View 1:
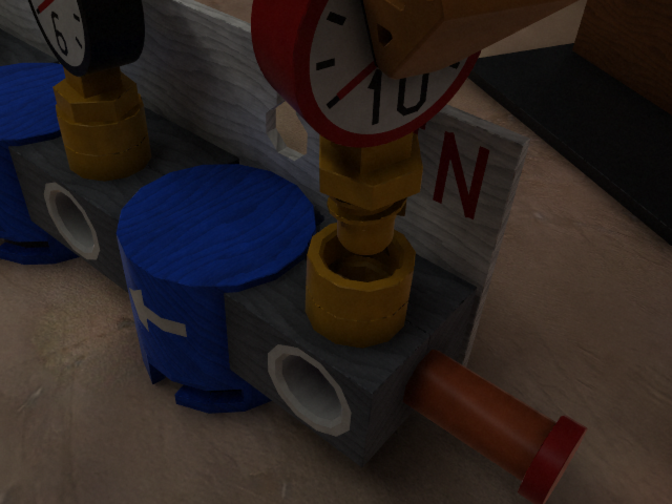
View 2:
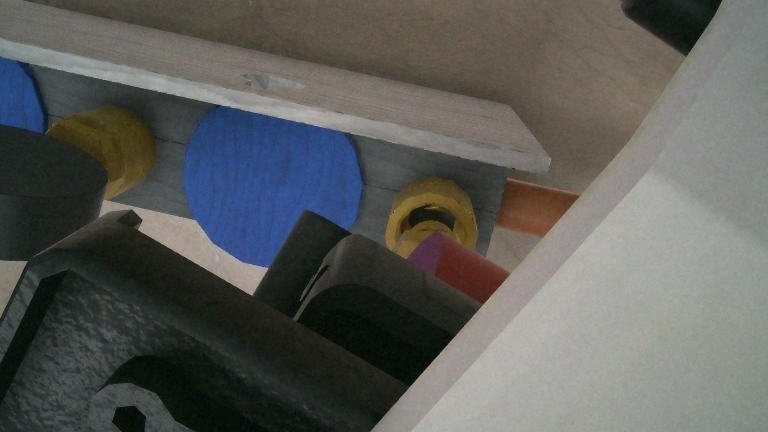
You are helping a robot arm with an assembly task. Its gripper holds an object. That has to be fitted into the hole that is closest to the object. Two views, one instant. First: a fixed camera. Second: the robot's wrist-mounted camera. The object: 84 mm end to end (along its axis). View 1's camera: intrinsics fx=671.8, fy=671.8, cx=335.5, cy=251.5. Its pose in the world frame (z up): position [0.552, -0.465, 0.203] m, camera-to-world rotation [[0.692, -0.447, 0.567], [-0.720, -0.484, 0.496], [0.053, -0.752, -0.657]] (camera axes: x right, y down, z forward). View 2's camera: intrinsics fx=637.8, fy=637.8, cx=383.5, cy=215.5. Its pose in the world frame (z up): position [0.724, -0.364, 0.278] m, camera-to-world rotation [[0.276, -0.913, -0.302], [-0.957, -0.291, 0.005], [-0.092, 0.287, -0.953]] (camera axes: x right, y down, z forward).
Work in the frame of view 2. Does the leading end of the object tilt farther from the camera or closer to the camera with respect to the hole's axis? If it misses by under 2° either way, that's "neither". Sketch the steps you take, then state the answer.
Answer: Leading end at (431, 240)
20 mm back along its center line: (429, 267)
If it were straight, that would be at (429, 263)
The difference has a component of 4.8 px farther from the camera
At about 3.29 px/mm, that's 4.8 / 3.29 = 1.5 mm
Its rear end leans asin(1.5 / 20) = 4° that way, so its leading end points closer to the camera
=> Closer

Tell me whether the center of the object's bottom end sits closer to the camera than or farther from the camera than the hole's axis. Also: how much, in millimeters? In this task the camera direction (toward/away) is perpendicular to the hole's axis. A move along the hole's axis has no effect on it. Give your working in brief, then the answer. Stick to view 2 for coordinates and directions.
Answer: View 2: leading end at (431, 240), hole at (430, 237)
View 1: leading end at (364, 238), hole at (361, 252)
Let g be the gap along the axis, d the offset away from view 2's camera, and s the offset to the right in view 2
s ≈ 0.2 mm
In view 2 it looks 1.0 mm out along the axis: 0.32 g + 0.95 d = 1.0
In view 1 it looks 3.8 mm out along the axis: 0.76 g - 0.6 d - 0.27 s = 3.8
Solving: g = 4.7 mm, d = -0.5 mm
=> 0.5 mm closer
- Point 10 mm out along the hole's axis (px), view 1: (364, 223)
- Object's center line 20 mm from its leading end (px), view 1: (368, 179)
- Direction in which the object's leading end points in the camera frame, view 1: [-0.01, 0.71, 0.70]
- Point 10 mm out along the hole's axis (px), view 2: (430, 247)
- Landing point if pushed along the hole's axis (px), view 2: (431, 235)
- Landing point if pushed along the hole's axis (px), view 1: (363, 251)
